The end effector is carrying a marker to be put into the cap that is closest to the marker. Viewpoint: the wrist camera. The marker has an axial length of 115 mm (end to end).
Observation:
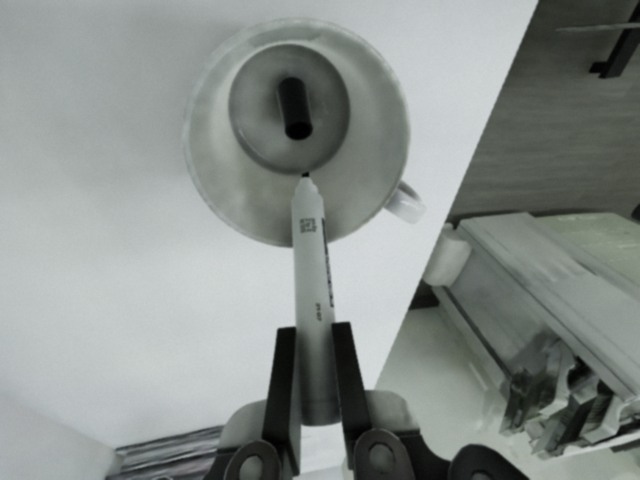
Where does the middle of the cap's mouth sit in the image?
(299, 130)

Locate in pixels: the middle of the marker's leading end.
(306, 173)

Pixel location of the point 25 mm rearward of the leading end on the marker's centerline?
(308, 209)

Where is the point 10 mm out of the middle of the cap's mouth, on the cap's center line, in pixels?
(301, 144)

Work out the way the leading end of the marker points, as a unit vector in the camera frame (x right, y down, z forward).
[-0.08, -0.88, 0.47]

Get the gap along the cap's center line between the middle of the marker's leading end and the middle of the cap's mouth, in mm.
27

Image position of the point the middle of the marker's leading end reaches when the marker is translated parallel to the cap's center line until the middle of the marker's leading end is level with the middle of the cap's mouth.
(299, 135)

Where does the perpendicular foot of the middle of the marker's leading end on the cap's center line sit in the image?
(305, 169)

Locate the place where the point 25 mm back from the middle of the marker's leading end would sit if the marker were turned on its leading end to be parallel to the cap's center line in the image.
(312, 212)

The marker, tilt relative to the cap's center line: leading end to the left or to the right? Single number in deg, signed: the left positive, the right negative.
-4

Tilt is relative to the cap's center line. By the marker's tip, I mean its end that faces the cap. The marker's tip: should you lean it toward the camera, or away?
toward

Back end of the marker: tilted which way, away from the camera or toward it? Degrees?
Toward the camera, 9°

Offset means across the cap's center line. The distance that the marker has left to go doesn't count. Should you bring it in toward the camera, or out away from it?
In toward the camera

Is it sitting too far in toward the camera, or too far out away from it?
Too far out away from it
